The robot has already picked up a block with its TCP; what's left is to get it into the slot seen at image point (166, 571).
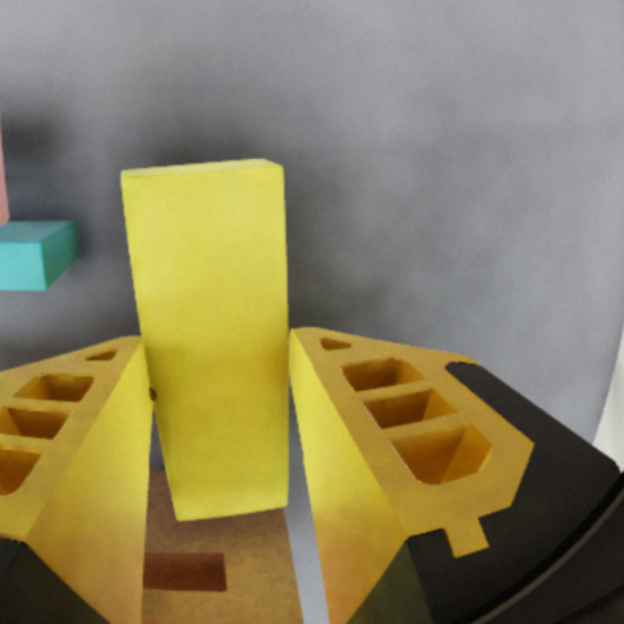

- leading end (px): (228, 503)
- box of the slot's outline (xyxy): [108, 551, 226, 591]
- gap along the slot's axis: 16.2 mm
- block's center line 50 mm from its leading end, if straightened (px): (217, 354)
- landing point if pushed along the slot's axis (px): (231, 537)
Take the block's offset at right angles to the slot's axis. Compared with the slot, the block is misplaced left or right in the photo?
Right
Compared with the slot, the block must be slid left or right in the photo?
Left
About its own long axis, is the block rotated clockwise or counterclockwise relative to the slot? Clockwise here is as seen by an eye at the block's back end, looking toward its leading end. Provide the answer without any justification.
counterclockwise
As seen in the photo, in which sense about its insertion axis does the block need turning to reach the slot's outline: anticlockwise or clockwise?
clockwise
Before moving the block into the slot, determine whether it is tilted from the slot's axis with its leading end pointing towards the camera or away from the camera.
away
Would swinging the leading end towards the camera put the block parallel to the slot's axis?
yes
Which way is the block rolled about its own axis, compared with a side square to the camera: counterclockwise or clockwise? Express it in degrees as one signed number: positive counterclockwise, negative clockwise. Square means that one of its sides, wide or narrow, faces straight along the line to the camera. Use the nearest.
6
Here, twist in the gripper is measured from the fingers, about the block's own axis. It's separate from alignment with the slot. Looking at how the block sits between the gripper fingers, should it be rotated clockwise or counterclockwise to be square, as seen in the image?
Clockwise
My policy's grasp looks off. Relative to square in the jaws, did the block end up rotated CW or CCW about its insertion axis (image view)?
CCW
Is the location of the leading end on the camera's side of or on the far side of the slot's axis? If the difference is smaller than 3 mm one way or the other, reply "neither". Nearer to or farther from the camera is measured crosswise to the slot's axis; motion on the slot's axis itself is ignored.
far side
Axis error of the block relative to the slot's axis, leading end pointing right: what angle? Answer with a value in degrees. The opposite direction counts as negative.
1
